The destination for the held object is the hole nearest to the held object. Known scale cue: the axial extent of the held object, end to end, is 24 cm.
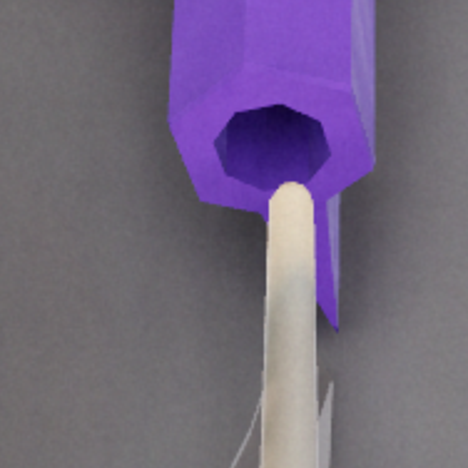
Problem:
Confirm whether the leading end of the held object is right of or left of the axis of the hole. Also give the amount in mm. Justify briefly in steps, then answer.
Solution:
Leading end at (291, 191), hole at (272, 148)
Gap along the axis ≈ 5.9 mm
Pushed straight in, it lands at (292, 128)
Its miss has a component of 19.9 px right
Scale that way ≈ 13.56 px/mm
Offset = 19.9 / 13.56 = 1.5 mm
Final answer: right, 1.5 mm
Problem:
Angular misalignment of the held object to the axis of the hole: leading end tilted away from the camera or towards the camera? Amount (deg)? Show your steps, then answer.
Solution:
Leading end at (291, 191)
20 mm back along its center line: (289, 429)
If it were straight, that would be at (286, 421)
The difference has a component of 8.6 px away from the camera
At about 8.9 px/mm, that's 8.6 / 8.9 = 1.0 mm
Its rear end leans asin(1.0 / 20) = 3° that way, so its leading end points towards the camera
Final answer: towards, 3°
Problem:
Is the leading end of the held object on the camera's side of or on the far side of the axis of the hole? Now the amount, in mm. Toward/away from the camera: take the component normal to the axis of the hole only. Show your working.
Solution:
Leading end at (291, 191), hole at (272, 148)
Gap along the axis ≈ 5.9 mm
Pushed straight in, it lands at (292, 128)
Its miss has a component of 20.3 px towards the camera
Scale that way ≈ 10.1 px/mm
Offset = 20.3 / 10.1 = 2.0 mm
Final answer: camera's side, 2.0 mm
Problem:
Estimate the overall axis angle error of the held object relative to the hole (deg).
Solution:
3°
